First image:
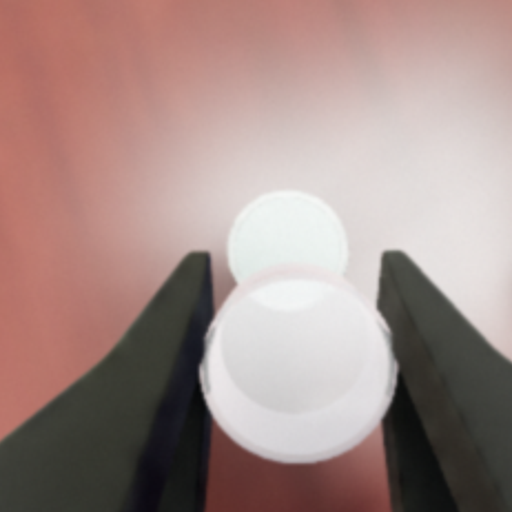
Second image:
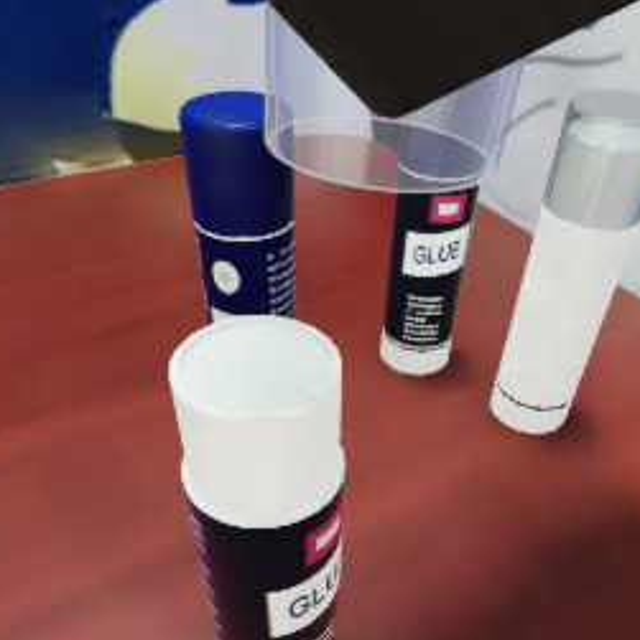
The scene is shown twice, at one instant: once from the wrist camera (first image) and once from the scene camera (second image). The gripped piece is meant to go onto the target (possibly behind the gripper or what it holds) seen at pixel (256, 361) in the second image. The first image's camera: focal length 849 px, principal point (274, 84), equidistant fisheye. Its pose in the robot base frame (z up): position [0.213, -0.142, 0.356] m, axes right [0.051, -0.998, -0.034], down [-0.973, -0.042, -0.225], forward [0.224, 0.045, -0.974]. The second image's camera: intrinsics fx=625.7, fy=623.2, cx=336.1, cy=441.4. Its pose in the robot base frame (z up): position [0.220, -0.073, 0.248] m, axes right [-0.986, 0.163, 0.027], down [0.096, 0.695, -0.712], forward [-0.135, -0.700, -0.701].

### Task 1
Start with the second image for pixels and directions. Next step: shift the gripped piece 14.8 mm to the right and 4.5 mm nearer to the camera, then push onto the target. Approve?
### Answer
No. That move goes the wrong way. Tilt the gripped piece's top 4° to the left and 3° nearer to the camera, pivoting on its bottom. Move the gripped piece 14.8 mm to the left and 4.5 mm nearer to the camera. Then slide it straight on.
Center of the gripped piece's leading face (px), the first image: (294, 342)
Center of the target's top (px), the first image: (287, 249)
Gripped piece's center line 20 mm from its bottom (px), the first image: (298, 364)
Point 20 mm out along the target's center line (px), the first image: (285, 245)
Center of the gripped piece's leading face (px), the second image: (381, 149)
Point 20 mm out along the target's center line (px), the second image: (244, 213)
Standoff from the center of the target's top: 25.3 mm
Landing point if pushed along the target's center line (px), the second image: (366, 342)
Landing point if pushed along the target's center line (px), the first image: (296, 331)
